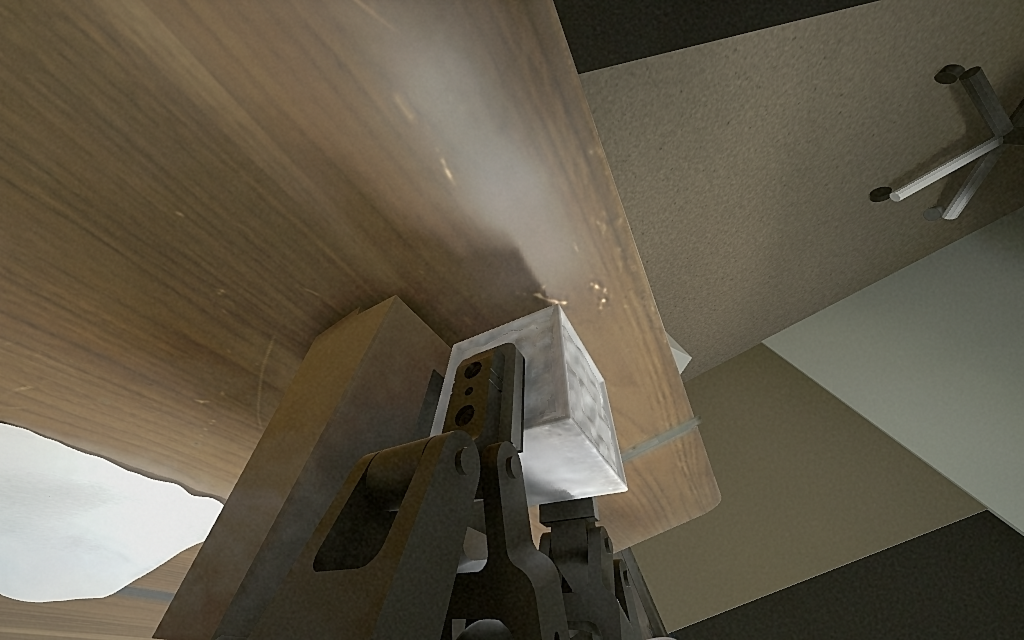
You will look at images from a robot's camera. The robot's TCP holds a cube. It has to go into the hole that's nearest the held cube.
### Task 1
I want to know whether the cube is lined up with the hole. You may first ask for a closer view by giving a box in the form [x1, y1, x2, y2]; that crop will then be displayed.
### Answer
[290, 240, 630, 580]
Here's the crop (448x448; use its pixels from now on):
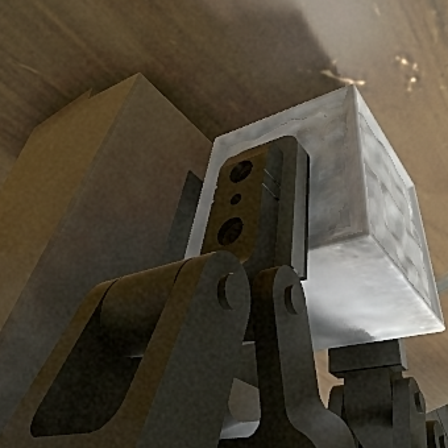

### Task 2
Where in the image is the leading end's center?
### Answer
(248, 243)

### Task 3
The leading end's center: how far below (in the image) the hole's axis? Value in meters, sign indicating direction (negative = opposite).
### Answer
-0.008

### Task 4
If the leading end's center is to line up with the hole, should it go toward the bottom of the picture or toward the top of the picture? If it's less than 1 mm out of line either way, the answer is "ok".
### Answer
Down

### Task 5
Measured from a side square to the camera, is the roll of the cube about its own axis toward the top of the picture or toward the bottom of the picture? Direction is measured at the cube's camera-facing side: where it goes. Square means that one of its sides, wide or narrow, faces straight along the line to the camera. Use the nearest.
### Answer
Up

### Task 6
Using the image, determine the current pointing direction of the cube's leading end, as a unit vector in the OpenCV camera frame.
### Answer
[-0.86, 0.34, 0.37]

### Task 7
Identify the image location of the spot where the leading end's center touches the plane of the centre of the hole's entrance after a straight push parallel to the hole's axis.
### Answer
(219, 251)

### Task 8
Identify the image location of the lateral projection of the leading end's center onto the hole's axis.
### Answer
(253, 269)

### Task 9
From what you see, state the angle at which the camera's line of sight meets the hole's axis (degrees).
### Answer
52.5

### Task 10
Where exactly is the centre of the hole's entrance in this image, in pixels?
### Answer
(223, 276)

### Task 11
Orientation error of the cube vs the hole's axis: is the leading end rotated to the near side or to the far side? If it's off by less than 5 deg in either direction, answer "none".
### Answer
none

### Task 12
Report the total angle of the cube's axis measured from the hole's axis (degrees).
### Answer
0.8
